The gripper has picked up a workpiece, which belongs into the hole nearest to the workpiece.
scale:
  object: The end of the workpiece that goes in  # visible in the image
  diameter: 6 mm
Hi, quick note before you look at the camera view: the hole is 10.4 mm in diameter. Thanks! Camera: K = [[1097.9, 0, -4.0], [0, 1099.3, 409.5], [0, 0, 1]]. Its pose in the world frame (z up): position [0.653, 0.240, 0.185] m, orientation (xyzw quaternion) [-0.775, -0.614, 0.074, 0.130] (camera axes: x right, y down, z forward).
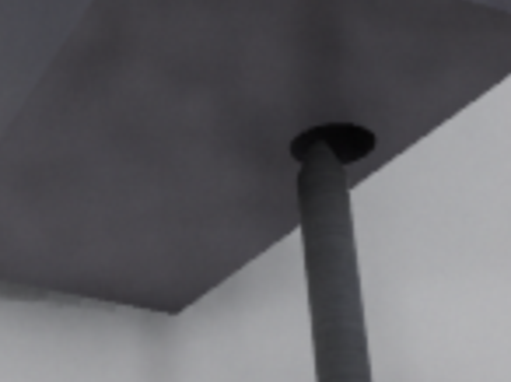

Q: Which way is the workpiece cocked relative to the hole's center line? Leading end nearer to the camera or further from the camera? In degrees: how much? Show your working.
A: If it were straight, the workpiece would be seen about 60° from end-on
It's seen about 54° from end-on
Its tail end leans 60 - 54 = 6° nearer to the camera, so its leading end points further from the camera
Answer: Further, 6 degrees
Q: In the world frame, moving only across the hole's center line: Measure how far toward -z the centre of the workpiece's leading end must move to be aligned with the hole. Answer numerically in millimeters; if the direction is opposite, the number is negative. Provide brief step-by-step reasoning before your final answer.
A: Move to the right ≈ 1.7 mm, along [0.28, 0.90, 0.33]
Move further from the camera ≈ 1.8 mm, along [0.10, 0.32, -0.94]
z: 1.7 × 0.33 + 1.8 × -0.94 = -1.1 mm
Answer: 1.1
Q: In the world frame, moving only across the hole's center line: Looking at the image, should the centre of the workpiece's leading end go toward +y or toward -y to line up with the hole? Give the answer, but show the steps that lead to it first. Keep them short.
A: Move to the right ≈ 1.7 mm, along [0.28, 0.90, 0.33]
Move further from the camera ≈ 1.8 mm, along [0.10, 0.32, -0.94]
y: 1.7 × 0.9 + 1.8 × 0.32 = 2.1 mm
Answer: +y
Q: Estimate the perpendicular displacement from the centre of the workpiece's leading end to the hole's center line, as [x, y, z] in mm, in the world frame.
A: [0.6, 2.1, -1.1]
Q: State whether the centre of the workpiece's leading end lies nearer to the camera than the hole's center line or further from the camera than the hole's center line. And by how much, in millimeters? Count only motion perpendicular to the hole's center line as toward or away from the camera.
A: Nearer, 1.8 mm
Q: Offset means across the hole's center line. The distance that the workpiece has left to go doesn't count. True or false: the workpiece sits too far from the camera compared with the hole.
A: False
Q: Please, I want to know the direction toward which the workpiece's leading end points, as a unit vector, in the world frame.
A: [-0.96, 0.27, -0.12]
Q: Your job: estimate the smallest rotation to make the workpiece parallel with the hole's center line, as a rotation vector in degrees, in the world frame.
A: [2, 6, -2]
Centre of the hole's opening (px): (332, 145)
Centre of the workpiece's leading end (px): (318, 145)
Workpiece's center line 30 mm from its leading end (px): (342, 362)
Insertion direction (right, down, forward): [0.06, -0.95, 0.29]
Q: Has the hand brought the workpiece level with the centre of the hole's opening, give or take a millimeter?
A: Yes
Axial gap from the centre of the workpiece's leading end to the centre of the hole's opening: 0.8 mm
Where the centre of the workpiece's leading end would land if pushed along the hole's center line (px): (318, 139)
